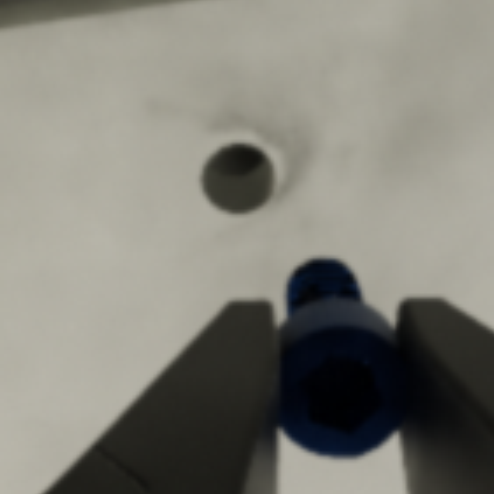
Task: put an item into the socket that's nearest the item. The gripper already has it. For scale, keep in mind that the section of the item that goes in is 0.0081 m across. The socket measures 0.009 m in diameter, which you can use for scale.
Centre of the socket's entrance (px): (238, 179)
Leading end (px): (322, 291)
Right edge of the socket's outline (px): (275, 172)
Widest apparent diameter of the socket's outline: 73 px
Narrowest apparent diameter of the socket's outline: 69 px
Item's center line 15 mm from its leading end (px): (331, 340)
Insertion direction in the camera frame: [-0.07, -0.35, 0.93]
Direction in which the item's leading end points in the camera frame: [-0.02, -0.24, 0.97]
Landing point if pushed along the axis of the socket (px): (306, 228)
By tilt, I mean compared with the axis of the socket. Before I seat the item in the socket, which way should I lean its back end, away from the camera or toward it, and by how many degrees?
Away from the camera, by 7 degrees.
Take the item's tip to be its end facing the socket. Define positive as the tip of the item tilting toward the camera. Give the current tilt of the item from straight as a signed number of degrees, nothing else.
-7
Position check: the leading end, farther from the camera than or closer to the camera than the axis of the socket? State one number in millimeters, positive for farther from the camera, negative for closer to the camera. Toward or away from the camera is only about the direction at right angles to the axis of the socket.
+8.1
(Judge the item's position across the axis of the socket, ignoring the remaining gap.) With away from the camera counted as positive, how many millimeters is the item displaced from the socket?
8.1 mm
